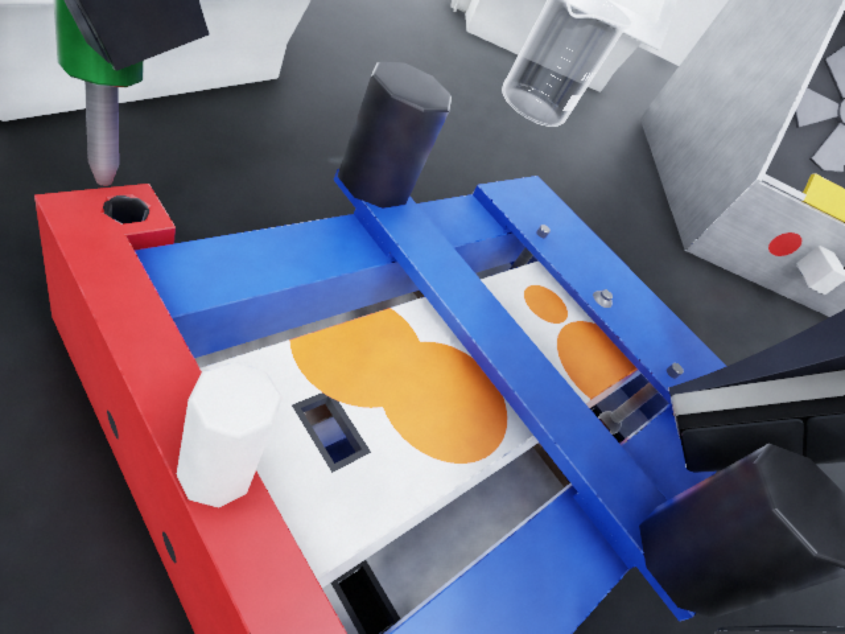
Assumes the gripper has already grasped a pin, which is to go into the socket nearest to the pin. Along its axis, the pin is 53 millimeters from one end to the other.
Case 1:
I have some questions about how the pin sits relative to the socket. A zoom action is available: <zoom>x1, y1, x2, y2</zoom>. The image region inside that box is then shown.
<zoom>0, 0, 260, 260</zoom>
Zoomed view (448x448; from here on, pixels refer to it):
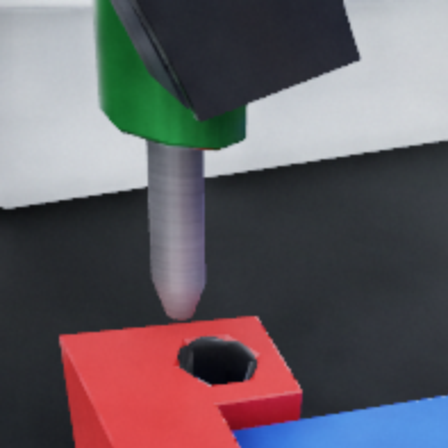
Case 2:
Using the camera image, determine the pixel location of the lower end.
(179, 316)
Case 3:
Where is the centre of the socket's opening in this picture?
(218, 359)
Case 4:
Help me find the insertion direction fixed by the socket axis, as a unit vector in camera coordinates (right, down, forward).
[-0.38, 0.62, 0.69]
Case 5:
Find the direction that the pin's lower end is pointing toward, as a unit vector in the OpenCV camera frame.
[-0.29, 0.79, 0.54]
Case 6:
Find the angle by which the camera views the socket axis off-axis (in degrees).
48
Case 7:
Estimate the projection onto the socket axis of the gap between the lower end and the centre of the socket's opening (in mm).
2.6
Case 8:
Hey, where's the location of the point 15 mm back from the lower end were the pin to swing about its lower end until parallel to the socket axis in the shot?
(176, 219)
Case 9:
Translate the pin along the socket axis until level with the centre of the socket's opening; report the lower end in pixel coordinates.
(180, 331)
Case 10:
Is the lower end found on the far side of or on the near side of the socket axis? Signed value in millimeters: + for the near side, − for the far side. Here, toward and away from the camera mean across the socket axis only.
-5.1
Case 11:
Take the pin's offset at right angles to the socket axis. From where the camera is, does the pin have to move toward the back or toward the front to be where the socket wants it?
front
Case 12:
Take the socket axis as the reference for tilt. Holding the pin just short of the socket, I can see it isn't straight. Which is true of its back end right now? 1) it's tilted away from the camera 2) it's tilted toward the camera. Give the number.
1
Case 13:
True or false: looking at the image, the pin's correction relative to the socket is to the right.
True
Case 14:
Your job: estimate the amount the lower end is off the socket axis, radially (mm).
6.8
